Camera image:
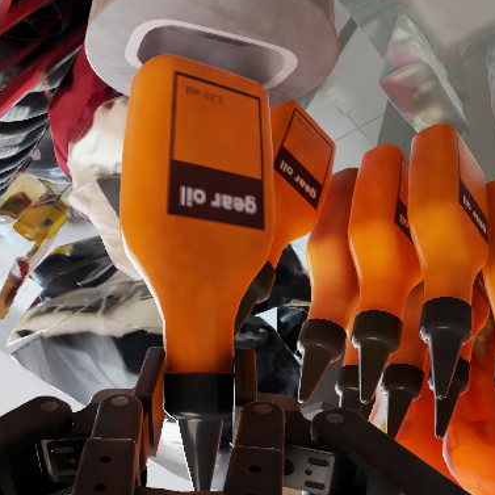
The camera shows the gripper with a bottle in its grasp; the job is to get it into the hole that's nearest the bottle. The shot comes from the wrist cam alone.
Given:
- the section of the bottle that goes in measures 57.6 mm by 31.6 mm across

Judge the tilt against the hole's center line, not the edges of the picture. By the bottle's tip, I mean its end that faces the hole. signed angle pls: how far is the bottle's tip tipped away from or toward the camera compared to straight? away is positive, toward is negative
+5°
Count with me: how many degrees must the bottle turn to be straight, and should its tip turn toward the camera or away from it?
5 degrees, toward the camera.
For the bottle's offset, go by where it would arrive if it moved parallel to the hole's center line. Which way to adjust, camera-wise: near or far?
Near.
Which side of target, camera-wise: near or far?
Far.
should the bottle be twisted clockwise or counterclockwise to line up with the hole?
counterclockwise
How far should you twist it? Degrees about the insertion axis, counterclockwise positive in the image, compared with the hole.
+7
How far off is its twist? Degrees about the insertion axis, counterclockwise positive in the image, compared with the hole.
-7
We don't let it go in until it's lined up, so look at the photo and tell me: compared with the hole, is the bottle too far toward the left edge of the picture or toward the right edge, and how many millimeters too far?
Toward the left edge, 4.0 mm
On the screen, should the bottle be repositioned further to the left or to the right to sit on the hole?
It should be repositioned further to the right.
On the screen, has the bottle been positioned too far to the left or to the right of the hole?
It has been positioned too far to the left.
